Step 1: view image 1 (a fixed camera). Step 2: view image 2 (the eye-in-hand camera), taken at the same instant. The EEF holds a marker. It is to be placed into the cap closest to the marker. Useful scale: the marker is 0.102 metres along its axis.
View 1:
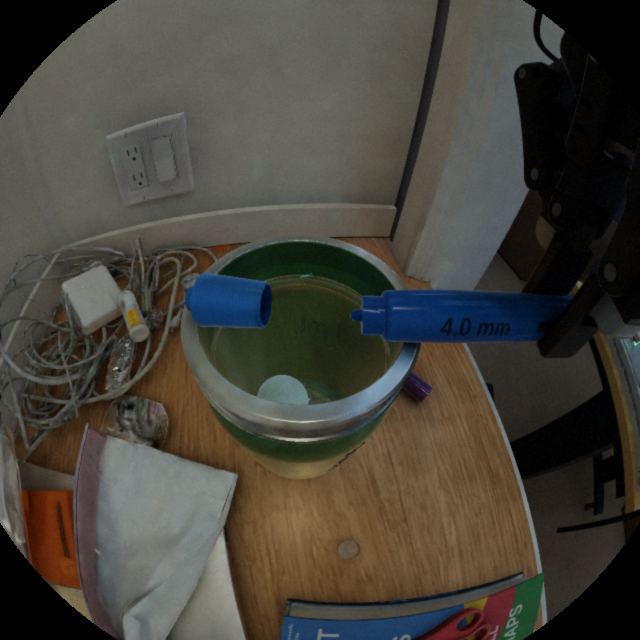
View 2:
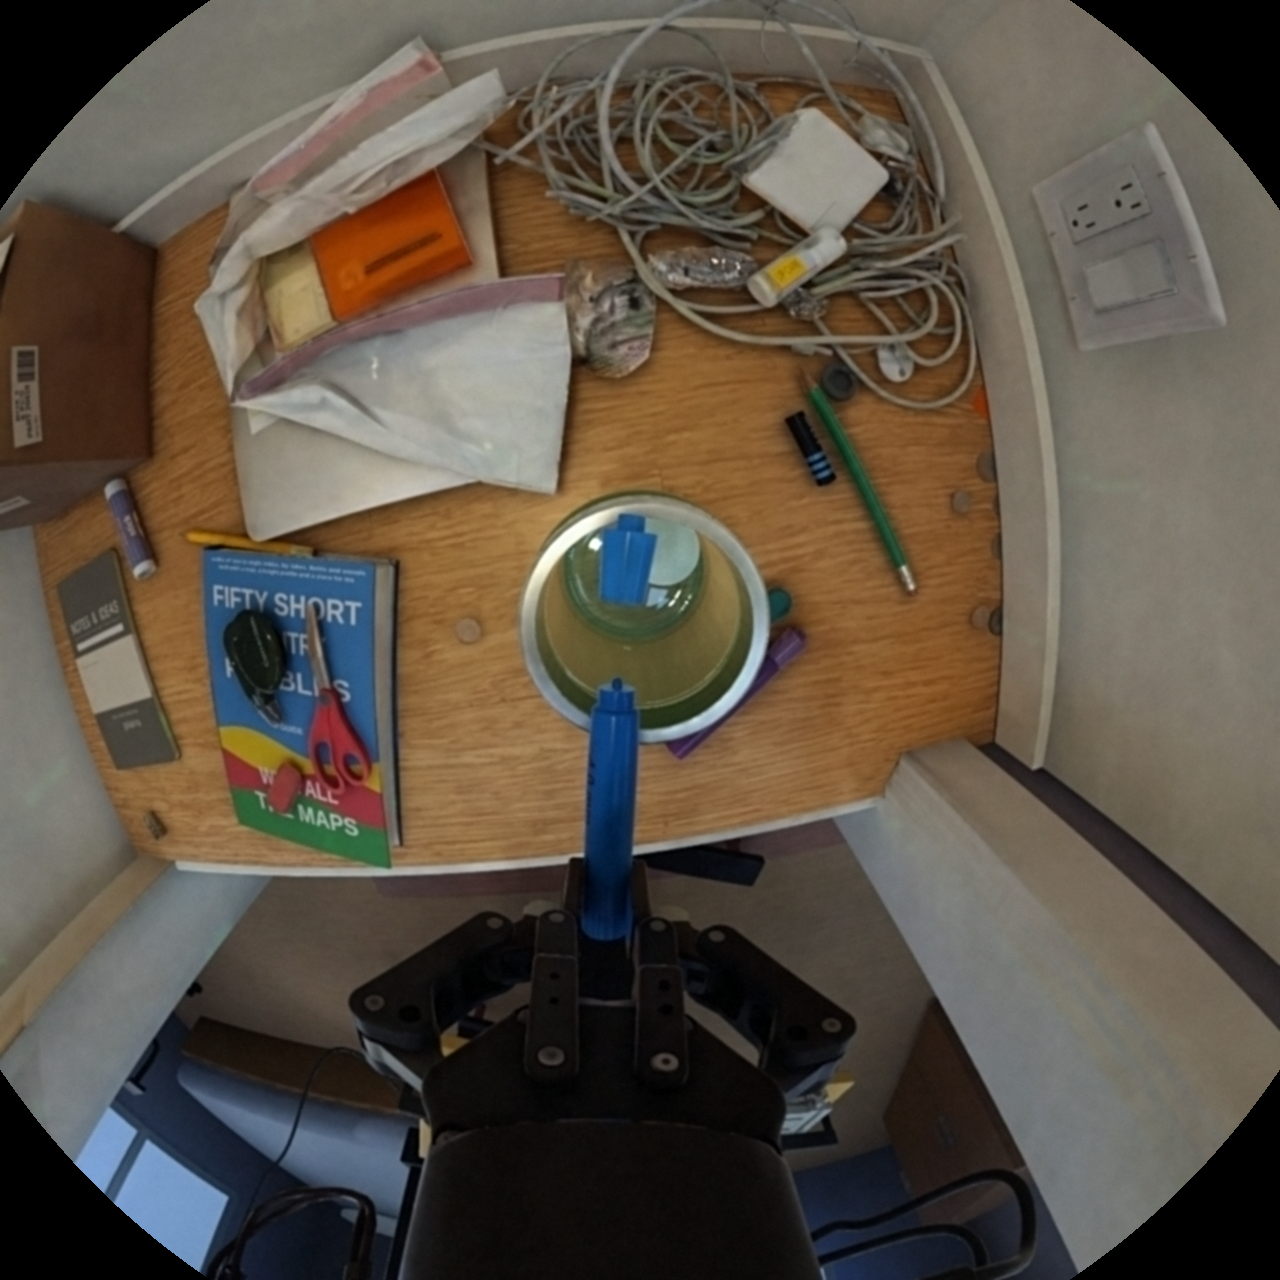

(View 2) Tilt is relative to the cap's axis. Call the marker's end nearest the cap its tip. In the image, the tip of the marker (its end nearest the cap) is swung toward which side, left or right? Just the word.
left

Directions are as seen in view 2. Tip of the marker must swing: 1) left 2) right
2

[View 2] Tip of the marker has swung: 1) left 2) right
1

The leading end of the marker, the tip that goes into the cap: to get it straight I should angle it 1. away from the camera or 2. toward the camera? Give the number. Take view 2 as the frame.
2

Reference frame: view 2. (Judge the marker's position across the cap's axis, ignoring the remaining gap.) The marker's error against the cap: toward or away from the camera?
Away

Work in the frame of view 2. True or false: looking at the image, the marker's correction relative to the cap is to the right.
False
